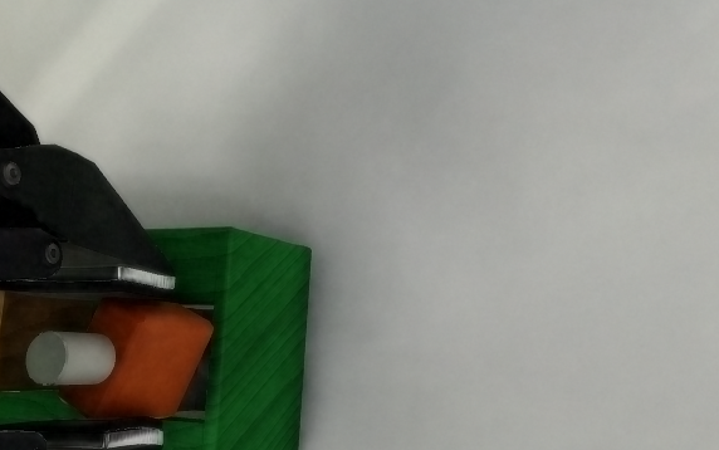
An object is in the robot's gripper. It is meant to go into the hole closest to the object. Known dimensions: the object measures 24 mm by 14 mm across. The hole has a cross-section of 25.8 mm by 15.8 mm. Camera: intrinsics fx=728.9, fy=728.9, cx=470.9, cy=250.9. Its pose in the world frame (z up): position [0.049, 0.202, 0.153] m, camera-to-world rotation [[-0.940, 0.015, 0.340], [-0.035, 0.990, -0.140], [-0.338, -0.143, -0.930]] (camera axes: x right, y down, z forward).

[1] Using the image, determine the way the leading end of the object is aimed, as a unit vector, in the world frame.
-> [0.04, 0.01, -1.00]
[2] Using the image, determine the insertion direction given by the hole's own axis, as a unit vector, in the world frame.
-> [0.00, 0.00, -1.00]
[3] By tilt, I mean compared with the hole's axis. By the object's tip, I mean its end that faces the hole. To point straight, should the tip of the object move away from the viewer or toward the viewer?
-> toward
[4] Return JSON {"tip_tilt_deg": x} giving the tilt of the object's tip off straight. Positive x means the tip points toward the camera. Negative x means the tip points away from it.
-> {"tip_tilt_deg": -3}
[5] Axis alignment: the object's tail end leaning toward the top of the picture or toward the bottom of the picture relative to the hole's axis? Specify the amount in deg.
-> 0°
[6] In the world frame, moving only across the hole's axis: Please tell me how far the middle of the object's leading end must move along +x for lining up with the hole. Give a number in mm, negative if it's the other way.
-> +0.1
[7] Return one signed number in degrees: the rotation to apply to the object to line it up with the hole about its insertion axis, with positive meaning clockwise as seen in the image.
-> -24
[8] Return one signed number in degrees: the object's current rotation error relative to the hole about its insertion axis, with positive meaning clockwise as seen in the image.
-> 24
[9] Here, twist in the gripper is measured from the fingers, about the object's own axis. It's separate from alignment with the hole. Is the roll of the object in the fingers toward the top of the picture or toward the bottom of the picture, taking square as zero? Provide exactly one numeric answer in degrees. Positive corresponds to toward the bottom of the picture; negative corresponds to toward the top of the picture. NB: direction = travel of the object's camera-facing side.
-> +25
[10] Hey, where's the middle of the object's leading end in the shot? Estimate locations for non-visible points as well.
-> (177, 360)
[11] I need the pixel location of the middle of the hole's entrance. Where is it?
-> (179, 360)
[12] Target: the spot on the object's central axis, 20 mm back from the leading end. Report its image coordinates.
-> (111, 359)
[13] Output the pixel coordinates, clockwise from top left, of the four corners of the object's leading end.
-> (177, 303), (219, 326), (176, 418), (136, 392)
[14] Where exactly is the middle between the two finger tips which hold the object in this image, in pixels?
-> (112, 356)
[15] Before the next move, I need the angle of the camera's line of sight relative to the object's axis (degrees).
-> 39
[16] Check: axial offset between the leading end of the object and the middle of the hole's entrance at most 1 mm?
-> yes
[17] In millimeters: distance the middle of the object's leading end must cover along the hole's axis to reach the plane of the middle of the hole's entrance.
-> 0.6 mm
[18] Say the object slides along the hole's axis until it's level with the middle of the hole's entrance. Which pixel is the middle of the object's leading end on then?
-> (179, 360)
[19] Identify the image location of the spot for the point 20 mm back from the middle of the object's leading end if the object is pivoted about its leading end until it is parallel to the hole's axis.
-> (108, 359)
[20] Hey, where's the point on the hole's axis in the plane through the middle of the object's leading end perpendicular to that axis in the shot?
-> (177, 360)
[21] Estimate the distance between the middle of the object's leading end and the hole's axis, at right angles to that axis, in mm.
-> 0.1
